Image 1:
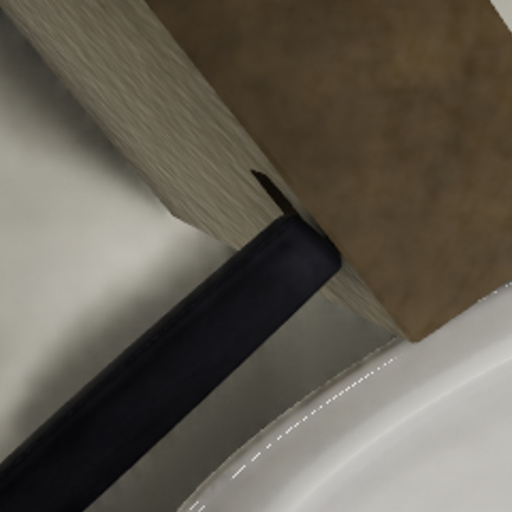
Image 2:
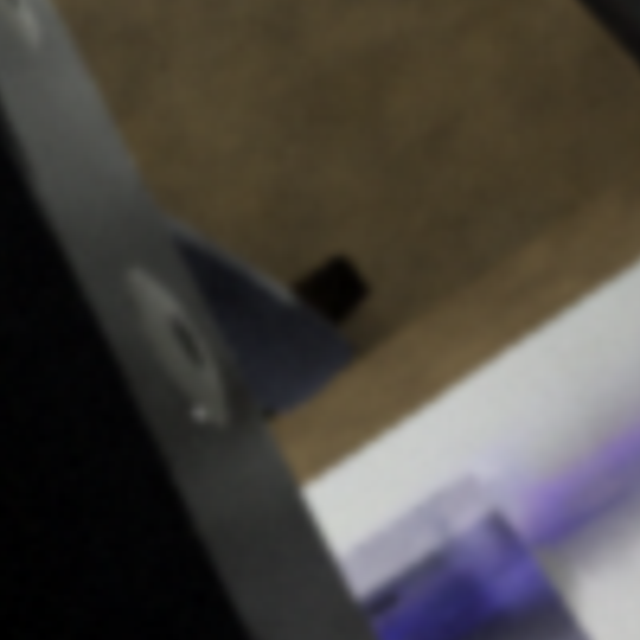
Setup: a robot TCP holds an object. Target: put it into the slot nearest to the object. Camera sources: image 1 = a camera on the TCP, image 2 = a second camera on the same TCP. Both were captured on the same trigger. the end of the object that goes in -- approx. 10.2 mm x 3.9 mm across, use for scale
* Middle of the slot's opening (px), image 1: [285, 206]
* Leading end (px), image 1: [319, 234]
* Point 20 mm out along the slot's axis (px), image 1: [146, 314]
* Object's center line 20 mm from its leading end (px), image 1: [185, 356]
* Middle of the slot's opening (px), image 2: [307, 310]
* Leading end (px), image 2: [315, 374]
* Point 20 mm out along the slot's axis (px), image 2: [251, 250]
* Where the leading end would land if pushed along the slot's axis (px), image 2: [316, 375]
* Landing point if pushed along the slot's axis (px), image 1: [321, 232]

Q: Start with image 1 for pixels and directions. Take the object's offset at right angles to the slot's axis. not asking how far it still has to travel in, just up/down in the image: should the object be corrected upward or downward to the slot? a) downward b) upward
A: b

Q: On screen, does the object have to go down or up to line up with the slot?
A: Up

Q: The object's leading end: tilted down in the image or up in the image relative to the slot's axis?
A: Up

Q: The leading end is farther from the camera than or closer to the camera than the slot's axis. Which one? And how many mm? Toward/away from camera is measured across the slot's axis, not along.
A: 4 mm closer

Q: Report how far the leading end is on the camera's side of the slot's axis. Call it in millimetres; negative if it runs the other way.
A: 4

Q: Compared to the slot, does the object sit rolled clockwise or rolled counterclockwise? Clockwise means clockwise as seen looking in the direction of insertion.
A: Counterclockwise

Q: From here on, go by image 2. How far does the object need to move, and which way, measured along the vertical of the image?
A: 6 mm toward the top
